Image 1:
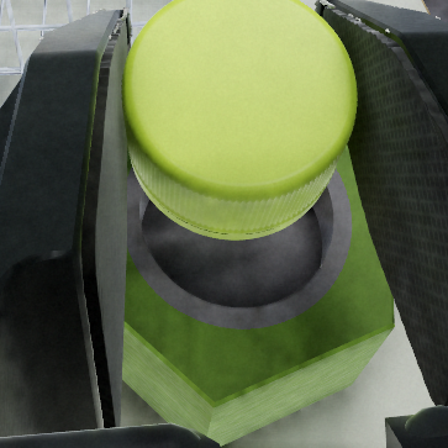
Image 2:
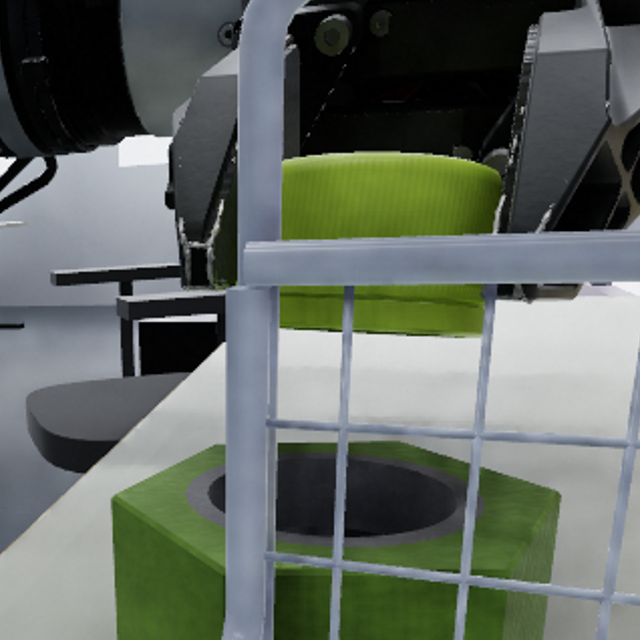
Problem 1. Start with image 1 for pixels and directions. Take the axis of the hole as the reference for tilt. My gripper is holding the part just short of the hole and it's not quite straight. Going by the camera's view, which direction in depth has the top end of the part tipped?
Toward the camera
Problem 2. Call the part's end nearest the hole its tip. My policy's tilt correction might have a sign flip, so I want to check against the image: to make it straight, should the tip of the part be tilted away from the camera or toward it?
The tip should be tilted toward the camera.
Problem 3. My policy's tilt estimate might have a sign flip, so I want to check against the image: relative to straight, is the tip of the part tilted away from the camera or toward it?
The tip is tilted away from the camera.
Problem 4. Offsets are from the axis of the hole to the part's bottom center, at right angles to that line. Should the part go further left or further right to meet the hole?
right
